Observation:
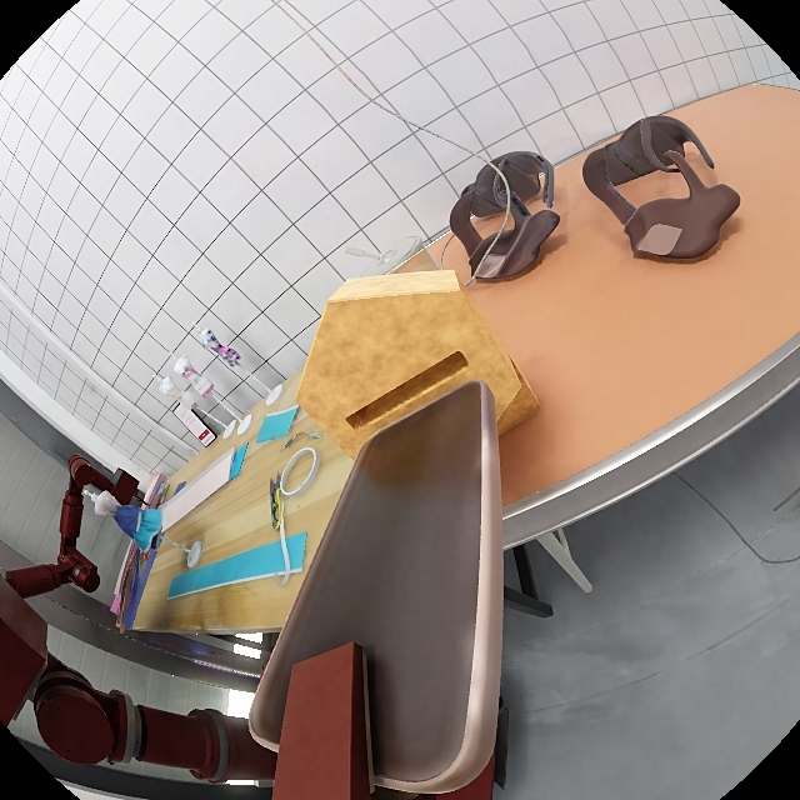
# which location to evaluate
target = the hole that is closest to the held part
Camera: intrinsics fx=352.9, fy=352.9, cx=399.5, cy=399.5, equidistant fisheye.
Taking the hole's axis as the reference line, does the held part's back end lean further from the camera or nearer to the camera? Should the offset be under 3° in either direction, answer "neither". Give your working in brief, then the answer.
If it were straight, the held part would be seen about 34° from end-on
It's seen about 34° from end-on
Its back end leans 34 - 34 = 0°
=> neither
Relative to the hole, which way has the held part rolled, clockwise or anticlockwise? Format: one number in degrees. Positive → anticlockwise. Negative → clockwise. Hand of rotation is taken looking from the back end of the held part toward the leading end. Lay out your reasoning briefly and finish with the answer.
Across its leading end, its midline runs from [419, 406] to [431, 421]
Matched to the hole, that would run from [419, 406] to [430, 421]
So it's rolled about 2° anticlockwise
=> 2
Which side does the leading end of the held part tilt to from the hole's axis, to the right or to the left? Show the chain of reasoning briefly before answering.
Leading end at [425, 414]
50 mm back along its center line: [410, 477]
If it were straight, that would be at [422, 480]
The difference has a component of 12.2 px to the left
At about 2.37 px/mm, that's 12.2 / 2.37 = 5.1 mm
Its back end leans asin(5.1 / 50) = 6° that way, so its leading end points to the right
=> right
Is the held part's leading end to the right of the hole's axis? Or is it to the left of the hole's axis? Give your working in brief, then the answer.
Leading end at [425, 414], hole at [404, 394]
Gap along the axis ≈ 13.4 mm
Pushed straight in, it lands at [425, 400]
Its miss has a component of 22.2 px to the right
Scale that way ≈ 1.77 px/mm
Offset = 22.2 / 1.77 = 12.5 mm
=> right
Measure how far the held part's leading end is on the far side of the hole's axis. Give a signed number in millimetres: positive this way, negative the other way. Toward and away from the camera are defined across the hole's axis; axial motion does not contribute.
2.8
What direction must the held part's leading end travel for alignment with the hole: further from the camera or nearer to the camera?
nearer
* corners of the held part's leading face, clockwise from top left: [373, 431], [471, 377], [483, 393], [385, 445]
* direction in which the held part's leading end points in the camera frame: [0.18, -0.51, 0.84]
